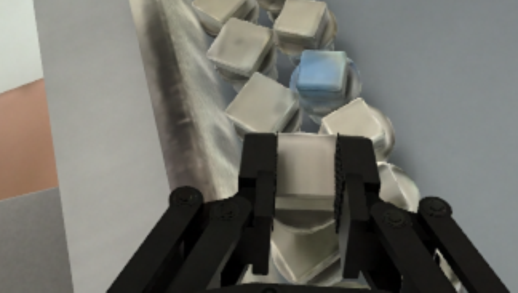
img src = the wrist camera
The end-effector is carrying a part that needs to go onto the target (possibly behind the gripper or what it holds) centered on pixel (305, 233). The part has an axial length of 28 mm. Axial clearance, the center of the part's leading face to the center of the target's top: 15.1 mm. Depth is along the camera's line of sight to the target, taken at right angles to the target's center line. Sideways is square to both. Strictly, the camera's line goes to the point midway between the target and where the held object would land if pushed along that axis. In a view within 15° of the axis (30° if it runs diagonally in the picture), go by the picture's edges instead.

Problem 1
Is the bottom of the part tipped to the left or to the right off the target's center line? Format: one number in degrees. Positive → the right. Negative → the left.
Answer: -11
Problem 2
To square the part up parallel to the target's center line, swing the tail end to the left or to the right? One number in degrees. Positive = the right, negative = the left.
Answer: -11
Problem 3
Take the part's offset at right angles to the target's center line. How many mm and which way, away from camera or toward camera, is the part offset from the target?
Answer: 3.4 mm away from the camera.
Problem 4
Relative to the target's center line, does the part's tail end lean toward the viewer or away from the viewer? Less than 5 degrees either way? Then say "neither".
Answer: Toward
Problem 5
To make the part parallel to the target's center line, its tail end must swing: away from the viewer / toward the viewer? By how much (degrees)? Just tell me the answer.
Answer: 7 degrees away
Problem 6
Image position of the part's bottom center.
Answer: [300, 202]
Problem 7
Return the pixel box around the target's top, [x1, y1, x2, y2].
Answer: [260, 187, 353, 284]
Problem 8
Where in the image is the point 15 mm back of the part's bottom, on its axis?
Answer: [302, 183]
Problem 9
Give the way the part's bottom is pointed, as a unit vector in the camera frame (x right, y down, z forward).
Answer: [-0.01, 0.60, 0.80]
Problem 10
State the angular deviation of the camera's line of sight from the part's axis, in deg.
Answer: 20
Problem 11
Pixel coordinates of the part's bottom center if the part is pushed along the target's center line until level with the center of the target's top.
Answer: [308, 220]
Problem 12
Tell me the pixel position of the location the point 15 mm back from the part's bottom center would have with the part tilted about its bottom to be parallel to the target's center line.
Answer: [290, 182]
